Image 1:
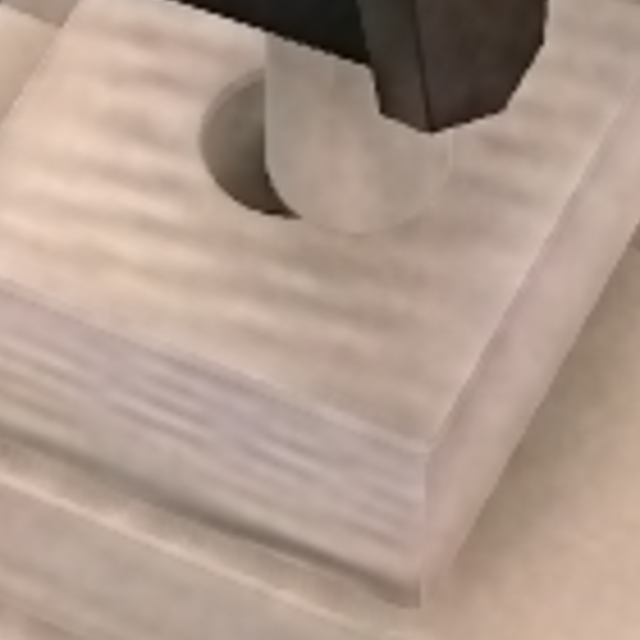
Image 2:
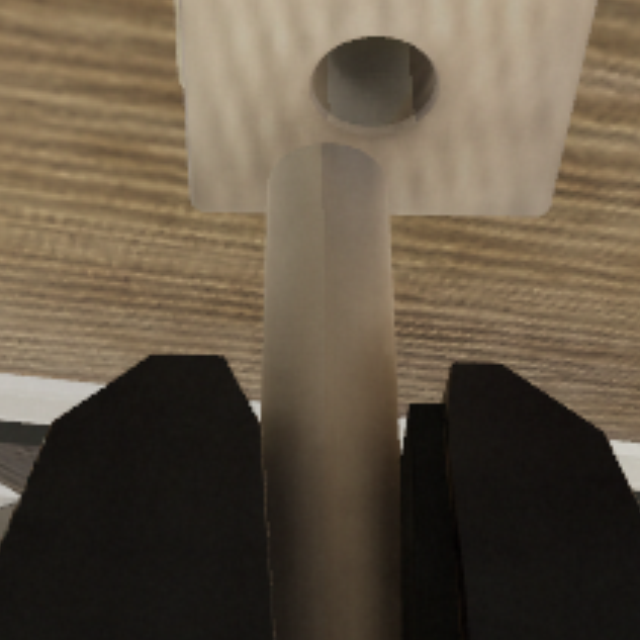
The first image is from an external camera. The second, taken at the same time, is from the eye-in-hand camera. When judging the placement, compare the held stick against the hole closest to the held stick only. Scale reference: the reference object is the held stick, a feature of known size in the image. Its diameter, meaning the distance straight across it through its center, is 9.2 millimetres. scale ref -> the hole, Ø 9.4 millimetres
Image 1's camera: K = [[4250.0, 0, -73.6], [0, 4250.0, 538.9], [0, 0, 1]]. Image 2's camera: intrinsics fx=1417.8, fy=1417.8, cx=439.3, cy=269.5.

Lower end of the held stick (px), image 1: (358, 161)
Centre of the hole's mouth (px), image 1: (295, 136)
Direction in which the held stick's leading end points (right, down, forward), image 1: [0.07, 0.51, 0.86]
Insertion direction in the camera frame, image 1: [0.08, 0.52, 0.85]
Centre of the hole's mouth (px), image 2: (374, 89)
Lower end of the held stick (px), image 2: (327, 183)
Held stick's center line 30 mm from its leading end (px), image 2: (331, 526)
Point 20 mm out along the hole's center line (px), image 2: (385, 288)
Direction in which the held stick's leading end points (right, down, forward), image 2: [-0.06, -0.76, 0.65]
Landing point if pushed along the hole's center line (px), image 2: (326, 137)
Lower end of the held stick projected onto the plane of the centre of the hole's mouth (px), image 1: (356, 220)

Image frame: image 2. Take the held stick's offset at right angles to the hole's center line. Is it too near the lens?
No

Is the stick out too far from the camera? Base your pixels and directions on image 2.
Yes

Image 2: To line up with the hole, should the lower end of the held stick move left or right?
Right

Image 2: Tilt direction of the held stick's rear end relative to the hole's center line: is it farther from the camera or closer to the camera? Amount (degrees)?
Farther, 1°

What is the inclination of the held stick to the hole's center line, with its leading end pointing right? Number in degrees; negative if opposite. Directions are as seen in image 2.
0

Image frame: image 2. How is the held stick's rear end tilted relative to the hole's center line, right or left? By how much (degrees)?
0°
